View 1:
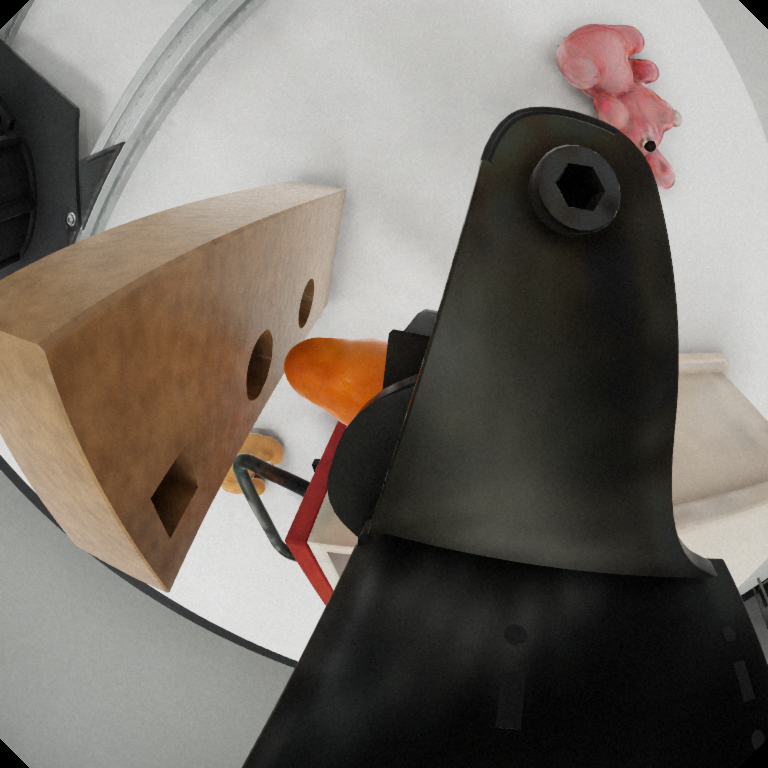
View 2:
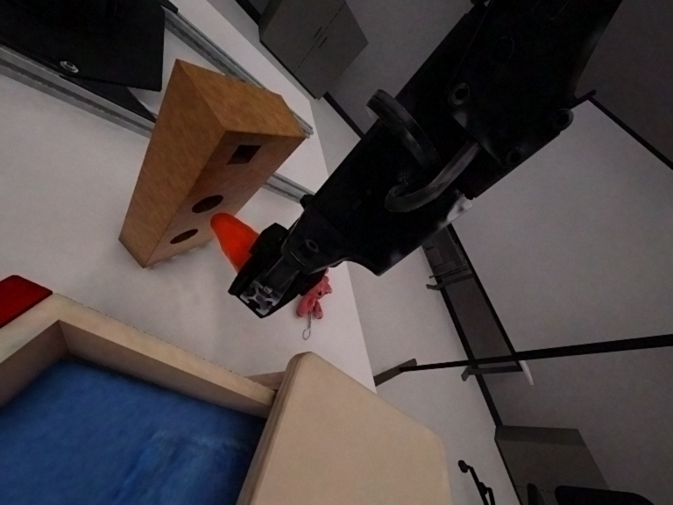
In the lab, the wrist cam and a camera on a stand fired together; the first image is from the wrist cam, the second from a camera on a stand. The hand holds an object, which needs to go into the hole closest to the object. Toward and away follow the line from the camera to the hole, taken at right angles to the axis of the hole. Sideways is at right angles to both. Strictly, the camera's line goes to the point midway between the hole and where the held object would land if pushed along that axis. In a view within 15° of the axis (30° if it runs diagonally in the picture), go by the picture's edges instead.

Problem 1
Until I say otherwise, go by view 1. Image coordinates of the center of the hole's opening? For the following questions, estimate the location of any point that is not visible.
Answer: [260, 365]

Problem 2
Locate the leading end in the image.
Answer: [286, 359]

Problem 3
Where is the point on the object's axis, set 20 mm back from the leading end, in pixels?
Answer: [356, 382]

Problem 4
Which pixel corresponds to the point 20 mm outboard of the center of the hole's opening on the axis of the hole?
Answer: [332, 382]

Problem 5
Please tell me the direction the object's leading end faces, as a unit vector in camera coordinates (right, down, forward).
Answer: [-0.94, -0.31, 0.12]

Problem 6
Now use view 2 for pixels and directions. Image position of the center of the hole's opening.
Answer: [208, 204]

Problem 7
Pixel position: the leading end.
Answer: [215, 215]

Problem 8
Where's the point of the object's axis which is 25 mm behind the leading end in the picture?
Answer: [244, 246]

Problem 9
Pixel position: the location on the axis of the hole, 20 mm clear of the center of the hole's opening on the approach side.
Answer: [229, 232]

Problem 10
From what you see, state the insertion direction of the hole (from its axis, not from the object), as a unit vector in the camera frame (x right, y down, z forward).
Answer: [-0.55, -0.82, -0.14]

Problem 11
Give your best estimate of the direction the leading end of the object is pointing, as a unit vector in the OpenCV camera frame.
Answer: [-0.67, -0.74, -0.06]

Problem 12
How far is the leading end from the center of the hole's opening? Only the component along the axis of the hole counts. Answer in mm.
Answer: 6.4 mm

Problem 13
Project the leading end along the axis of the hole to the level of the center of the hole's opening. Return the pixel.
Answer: [208, 206]

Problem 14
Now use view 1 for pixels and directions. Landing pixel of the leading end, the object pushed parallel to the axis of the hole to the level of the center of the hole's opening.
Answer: [264, 354]

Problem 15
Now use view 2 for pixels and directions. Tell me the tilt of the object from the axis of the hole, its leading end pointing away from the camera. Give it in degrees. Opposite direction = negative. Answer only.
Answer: 7

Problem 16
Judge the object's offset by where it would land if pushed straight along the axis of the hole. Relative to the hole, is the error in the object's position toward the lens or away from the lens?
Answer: Away from the lens

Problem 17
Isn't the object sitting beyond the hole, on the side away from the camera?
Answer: Yes
